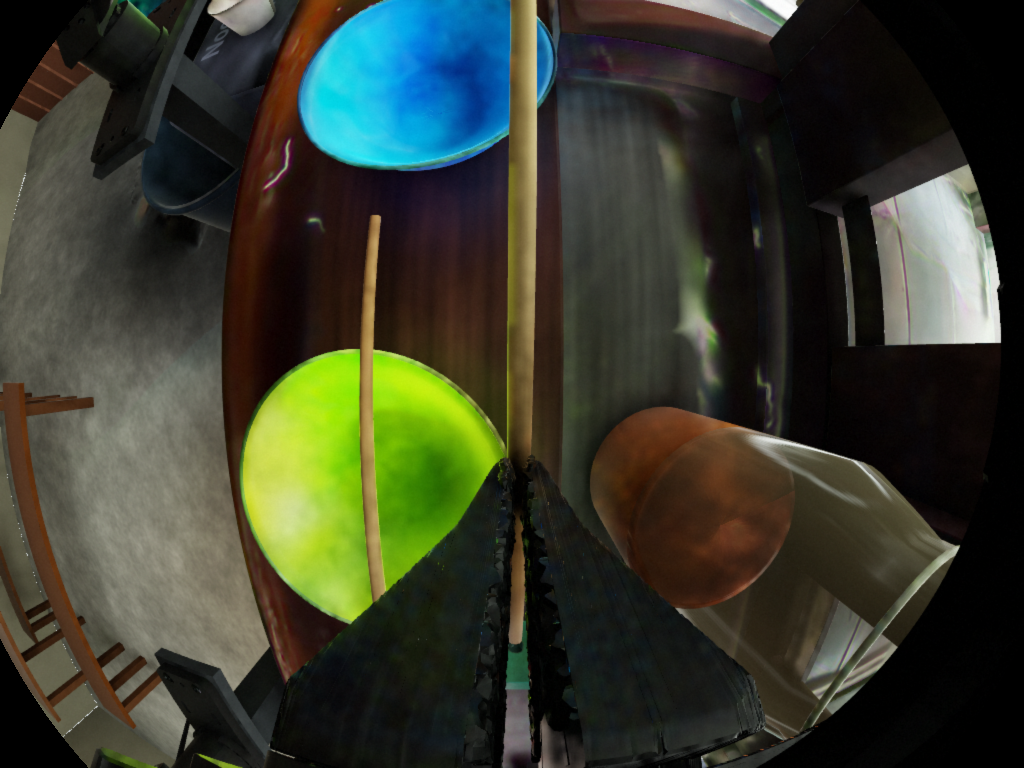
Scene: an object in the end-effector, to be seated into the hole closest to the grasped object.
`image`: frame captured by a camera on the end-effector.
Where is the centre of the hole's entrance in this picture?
(515, 646)
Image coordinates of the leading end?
(515, 638)
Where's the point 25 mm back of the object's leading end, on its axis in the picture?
(515, 616)
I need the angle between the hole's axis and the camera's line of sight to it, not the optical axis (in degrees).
21
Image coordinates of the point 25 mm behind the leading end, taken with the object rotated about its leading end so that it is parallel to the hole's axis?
(515, 616)
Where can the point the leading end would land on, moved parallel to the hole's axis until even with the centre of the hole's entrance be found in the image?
(514, 652)
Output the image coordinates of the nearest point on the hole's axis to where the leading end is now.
(516, 630)
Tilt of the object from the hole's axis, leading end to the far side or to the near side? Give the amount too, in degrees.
0°
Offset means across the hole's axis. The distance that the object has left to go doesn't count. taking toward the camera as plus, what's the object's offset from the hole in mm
+3.9 mm
